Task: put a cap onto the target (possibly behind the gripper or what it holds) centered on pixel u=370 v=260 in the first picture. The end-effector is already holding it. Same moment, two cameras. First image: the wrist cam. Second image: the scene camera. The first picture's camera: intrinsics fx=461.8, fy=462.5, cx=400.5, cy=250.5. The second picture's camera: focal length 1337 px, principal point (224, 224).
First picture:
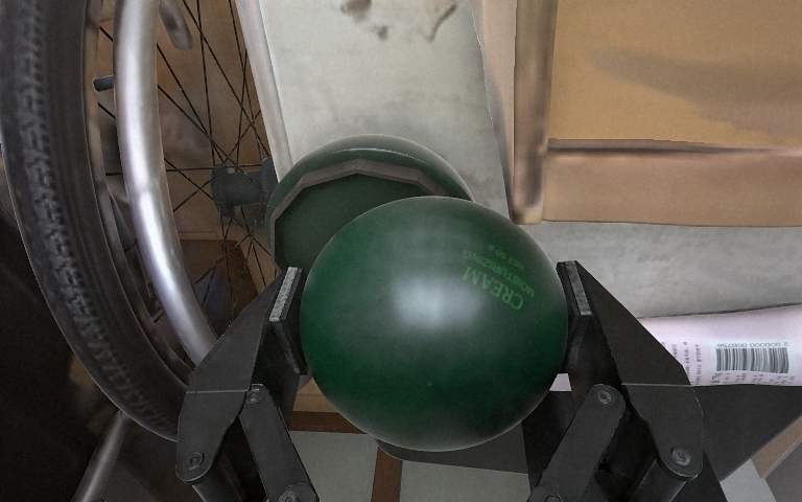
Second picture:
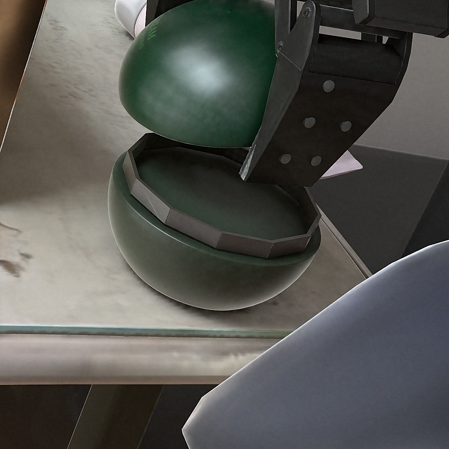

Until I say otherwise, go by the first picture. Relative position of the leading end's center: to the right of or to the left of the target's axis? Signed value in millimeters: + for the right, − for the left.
20.9

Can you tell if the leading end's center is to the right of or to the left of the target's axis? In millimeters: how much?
20.9 mm right

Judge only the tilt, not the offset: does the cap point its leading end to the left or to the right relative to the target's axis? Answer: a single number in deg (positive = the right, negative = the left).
2

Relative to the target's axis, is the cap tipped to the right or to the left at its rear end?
Left

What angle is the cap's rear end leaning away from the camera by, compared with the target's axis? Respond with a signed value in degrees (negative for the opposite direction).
-21

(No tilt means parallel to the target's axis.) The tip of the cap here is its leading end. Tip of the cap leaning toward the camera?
No
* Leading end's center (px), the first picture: (431, 323)
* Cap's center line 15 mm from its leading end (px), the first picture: (430, 350)
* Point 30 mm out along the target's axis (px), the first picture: (357, 329)
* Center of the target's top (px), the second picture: (225, 183)
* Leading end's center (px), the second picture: (228, 87)
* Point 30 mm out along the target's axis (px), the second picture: (256, 107)
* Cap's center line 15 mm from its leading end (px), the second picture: (228, 49)
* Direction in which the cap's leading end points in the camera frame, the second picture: [0.00, 0.79, 0.61]
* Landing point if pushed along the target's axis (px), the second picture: (204, 151)
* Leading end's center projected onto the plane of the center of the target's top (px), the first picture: (433, 263)
